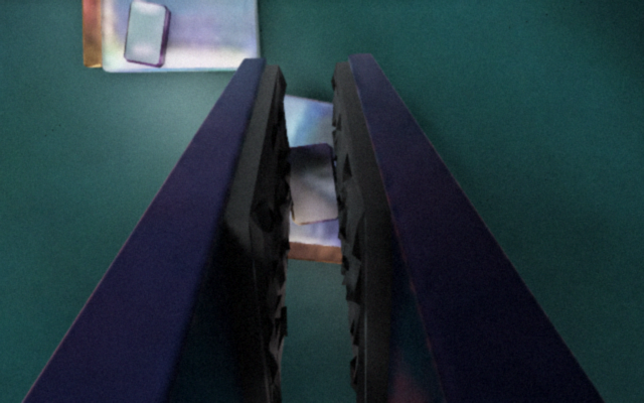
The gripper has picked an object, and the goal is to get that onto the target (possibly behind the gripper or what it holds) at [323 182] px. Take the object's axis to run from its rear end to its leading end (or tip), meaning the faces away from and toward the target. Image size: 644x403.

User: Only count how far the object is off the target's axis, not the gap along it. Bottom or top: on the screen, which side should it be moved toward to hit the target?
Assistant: bottom
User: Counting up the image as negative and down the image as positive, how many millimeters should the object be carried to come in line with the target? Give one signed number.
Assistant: +3 mm
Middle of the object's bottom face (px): (312, 183)
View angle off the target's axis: 5.4°
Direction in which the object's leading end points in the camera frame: [-0.01, -0.14, 0.99]
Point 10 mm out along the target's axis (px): (323, 187)
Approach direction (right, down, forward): [0.00, -0.13, 0.99]
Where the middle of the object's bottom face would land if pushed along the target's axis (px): (314, 170)
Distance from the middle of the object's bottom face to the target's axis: 4 mm
